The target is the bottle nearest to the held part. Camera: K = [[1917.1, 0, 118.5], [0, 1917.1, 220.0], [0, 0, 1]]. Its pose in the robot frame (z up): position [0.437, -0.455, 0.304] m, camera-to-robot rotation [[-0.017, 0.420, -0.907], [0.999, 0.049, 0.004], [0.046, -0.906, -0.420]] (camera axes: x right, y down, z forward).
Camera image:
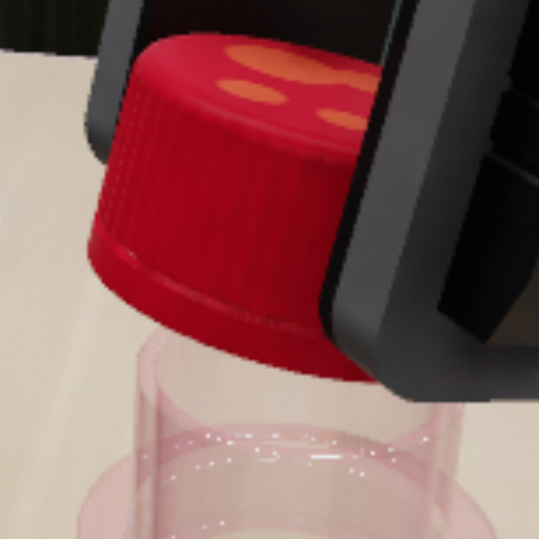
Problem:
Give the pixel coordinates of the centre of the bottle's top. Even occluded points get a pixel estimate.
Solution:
(300, 368)
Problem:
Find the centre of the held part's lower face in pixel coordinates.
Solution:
(281, 295)
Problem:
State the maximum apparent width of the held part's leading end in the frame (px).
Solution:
403 px
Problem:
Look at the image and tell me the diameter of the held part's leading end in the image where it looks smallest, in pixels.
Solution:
133 px
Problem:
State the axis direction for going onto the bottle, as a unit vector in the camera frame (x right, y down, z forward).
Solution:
[-0.05, 0.91, 0.42]
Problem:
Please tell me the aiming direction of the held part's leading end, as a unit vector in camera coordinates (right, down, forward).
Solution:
[-0.23, 0.92, 0.31]
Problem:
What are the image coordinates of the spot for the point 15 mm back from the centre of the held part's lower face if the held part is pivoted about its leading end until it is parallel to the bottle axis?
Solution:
(298, 104)
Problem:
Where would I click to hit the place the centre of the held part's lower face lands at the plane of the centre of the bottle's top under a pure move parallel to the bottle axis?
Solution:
(273, 373)
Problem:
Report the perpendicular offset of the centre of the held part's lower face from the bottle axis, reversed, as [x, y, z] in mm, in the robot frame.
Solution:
[-1.0, 2.1, 0.0]
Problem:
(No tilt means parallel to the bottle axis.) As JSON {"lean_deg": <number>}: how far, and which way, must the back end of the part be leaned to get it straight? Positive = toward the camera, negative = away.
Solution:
{"lean_deg": 7}
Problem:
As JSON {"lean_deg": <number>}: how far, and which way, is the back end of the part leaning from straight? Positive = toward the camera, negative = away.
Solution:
{"lean_deg": -7}
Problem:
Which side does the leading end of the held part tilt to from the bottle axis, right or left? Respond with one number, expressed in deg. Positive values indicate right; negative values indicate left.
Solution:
-10
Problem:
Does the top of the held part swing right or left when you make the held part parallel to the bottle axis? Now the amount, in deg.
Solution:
Left, 10 degrees
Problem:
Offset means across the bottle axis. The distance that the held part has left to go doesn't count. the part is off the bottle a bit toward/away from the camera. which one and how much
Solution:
toward, 1.2 mm
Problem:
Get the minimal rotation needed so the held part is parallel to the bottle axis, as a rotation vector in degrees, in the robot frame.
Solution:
[10, 6, 0]
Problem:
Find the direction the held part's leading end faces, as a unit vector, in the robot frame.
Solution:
[0.11, -0.18, -0.98]
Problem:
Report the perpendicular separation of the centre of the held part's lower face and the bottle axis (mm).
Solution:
2.3 mm
